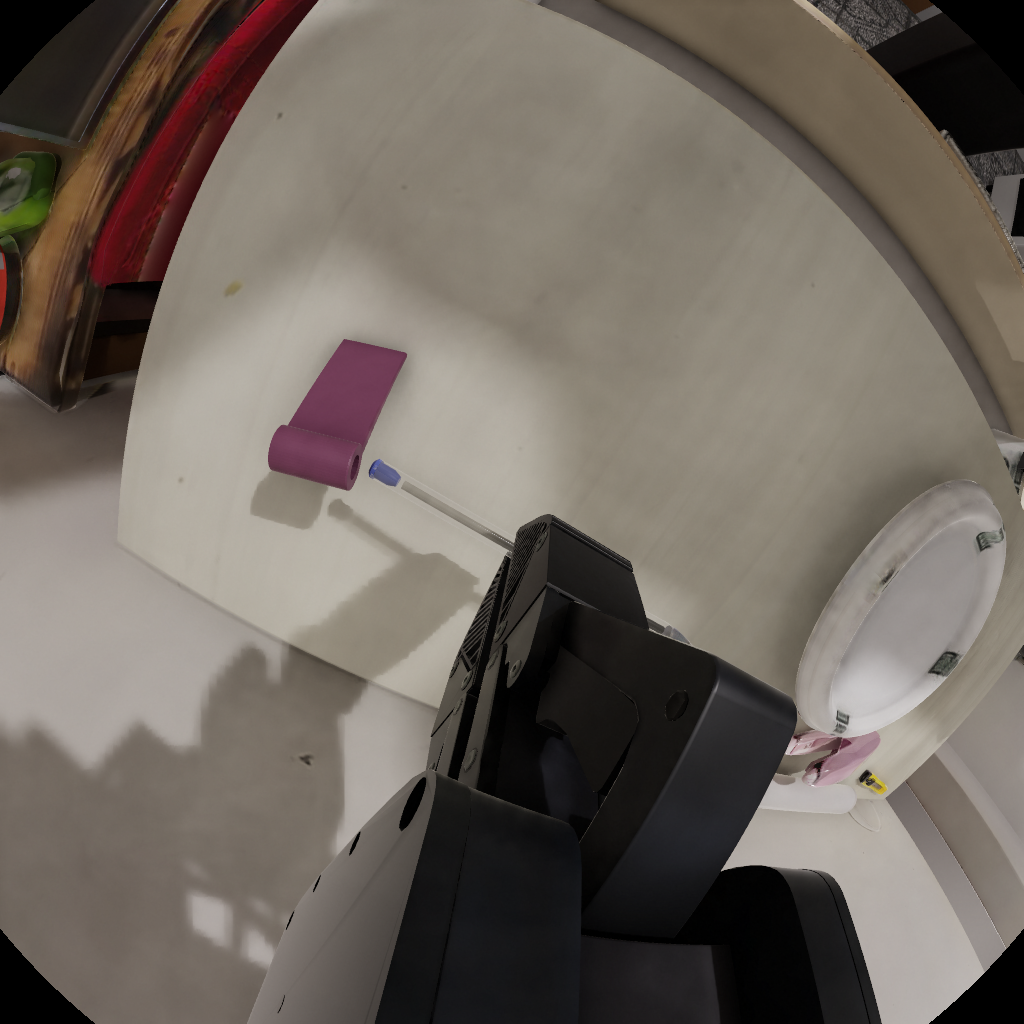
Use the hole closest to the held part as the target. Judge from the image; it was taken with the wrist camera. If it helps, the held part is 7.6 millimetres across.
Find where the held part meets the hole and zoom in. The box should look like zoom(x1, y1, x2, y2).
zoom(310, 370, 460, 520)
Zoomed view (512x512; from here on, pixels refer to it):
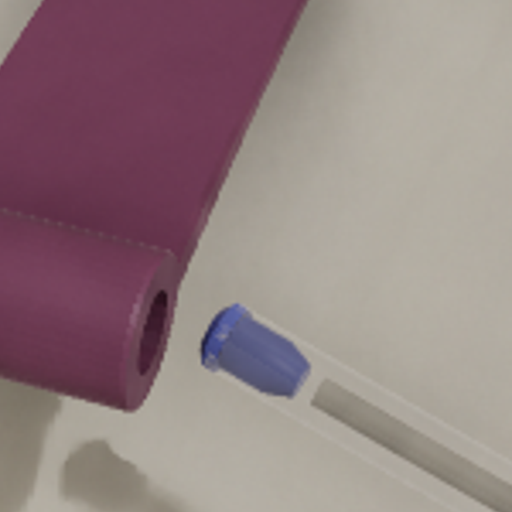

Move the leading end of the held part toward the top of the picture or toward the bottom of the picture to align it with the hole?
Down

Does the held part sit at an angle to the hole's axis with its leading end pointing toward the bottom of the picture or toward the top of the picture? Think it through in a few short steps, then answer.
Leading end at [212, 329]
30 mm back along its center line: [459, 473]
If it were straight, that would be at [489, 401]
The difference has a component of 76.8 px toward the bottom of the picture
At about 9.69 px/mm, that's 76.8 / 9.69 = 7.9 mm
Its tail end leans asin(7.9 / 30) = 15° that way, so its leading end points toward the top of the picture
Answer: Up

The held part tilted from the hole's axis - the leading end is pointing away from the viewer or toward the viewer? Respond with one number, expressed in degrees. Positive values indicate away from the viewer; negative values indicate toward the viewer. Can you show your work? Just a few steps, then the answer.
If it were straight, the held part would be seen about 79° from end-on
It's seen about 78° from end-on
Its tail end leans 79 - 78 = 1° toward the viewer, so its leading end points away from the viewer
Answer: 1

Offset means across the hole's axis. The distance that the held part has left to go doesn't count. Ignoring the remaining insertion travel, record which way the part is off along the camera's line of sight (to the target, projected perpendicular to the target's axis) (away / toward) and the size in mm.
Away, 7.2 mm

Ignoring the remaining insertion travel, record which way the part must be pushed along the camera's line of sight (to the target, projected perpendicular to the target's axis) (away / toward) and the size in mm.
Toward, 7.2 mm
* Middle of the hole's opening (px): [152, 332]
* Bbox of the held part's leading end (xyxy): [193, 298, 232, 361]
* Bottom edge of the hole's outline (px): [141, 376]
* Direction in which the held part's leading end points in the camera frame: [-0.86, -0.50, -0.10]
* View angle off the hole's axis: 77°
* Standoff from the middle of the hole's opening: 4.6 mm
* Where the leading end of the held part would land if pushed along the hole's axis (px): [171, 319]
